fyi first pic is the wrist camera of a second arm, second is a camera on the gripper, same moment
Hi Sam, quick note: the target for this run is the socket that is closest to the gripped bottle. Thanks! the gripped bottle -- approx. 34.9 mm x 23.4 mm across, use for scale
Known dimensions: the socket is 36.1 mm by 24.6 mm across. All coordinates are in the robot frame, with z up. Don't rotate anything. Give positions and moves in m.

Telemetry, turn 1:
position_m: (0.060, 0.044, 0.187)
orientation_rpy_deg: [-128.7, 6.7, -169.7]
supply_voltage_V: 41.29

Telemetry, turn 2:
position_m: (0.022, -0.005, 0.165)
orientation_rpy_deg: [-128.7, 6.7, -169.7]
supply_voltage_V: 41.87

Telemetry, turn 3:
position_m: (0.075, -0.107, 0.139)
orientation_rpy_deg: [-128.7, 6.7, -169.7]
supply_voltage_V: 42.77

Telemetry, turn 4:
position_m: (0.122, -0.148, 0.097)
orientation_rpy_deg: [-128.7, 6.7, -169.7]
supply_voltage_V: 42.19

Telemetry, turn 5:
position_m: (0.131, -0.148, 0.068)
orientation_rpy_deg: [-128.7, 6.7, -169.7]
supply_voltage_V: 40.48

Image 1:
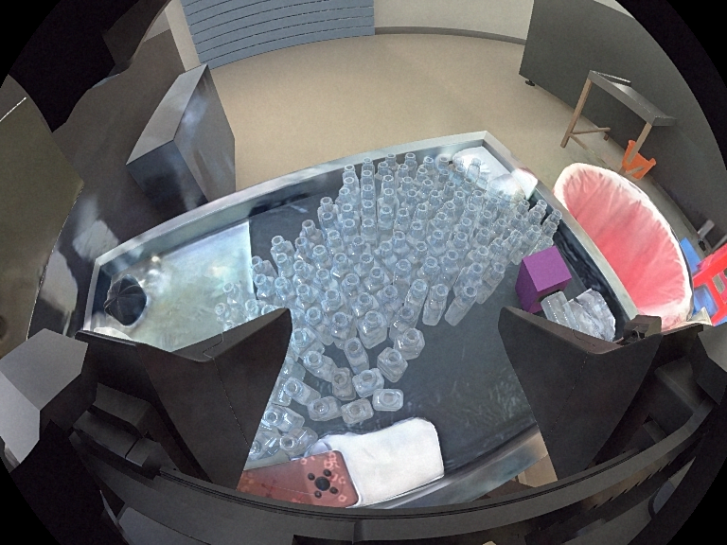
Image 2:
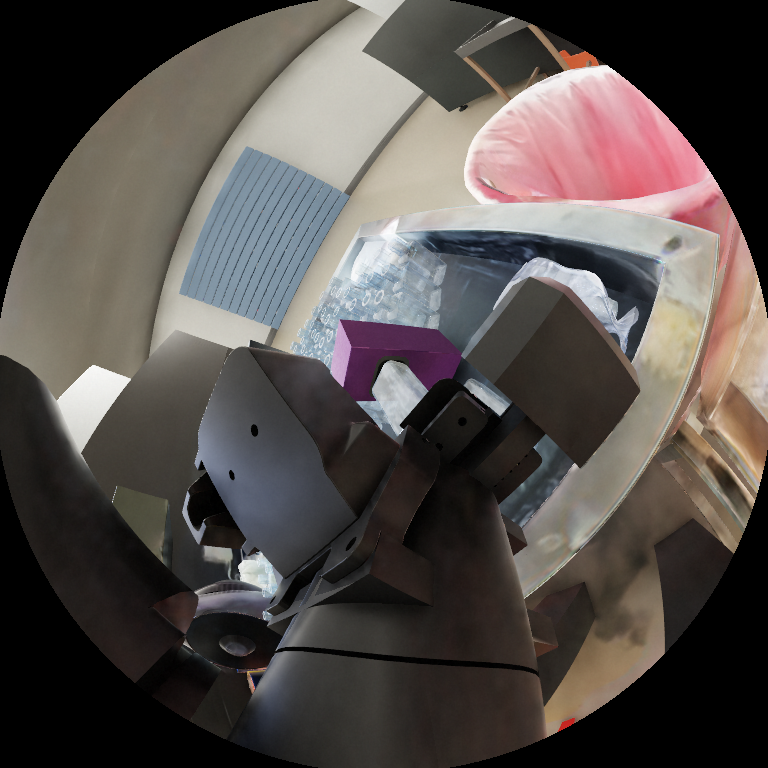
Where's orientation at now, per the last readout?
[-128.7, 6.7, -169.7]
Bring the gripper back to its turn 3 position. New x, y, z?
(0.075, -0.107, 0.139)
